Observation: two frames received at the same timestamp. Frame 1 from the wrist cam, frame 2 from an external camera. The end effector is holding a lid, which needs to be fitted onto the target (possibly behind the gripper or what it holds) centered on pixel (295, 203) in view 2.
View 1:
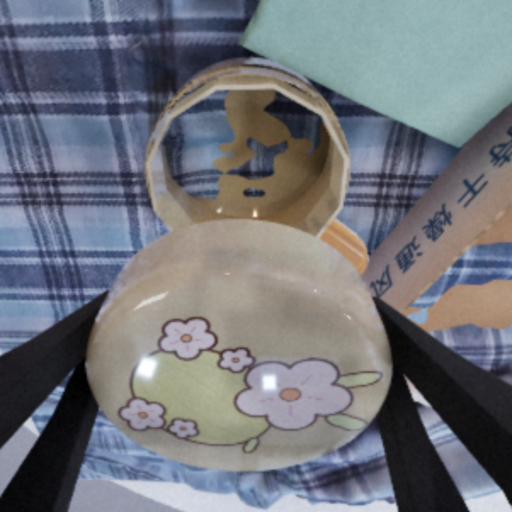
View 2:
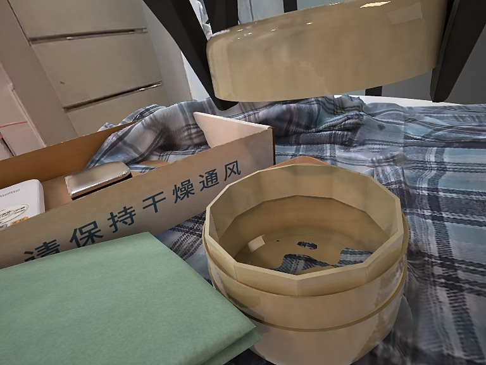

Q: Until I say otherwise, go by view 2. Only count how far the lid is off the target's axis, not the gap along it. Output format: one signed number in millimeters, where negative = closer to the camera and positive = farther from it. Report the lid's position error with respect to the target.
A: 25.8
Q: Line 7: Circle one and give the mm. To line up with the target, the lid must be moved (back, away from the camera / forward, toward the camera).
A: Forward, toward the camera, 25.8 mm
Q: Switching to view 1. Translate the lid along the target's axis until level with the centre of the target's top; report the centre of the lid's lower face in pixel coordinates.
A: (241, 251)
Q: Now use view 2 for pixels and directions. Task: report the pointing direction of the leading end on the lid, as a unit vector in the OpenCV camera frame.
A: [0.17, 0.87, 0.47]
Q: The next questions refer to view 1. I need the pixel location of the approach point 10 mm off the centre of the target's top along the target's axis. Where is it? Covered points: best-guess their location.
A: (247, 199)
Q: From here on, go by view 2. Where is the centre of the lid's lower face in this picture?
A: (313, 75)
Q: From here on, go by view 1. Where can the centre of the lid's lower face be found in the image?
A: (239, 333)
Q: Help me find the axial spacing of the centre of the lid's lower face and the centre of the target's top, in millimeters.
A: 39.6
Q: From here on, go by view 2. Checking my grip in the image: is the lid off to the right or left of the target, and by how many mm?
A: Right, 9.0 mm
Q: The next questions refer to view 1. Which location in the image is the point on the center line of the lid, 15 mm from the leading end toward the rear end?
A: (238, 380)
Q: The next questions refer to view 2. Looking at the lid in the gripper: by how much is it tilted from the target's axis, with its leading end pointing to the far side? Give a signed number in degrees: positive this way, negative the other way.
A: 0.7
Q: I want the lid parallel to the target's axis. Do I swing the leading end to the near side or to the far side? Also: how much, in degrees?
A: 0.7° to the near side
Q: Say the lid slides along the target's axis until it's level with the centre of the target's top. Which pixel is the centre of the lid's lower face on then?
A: (316, 170)
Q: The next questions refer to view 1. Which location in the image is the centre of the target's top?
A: (247, 185)
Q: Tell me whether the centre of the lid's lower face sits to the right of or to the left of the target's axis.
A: Left
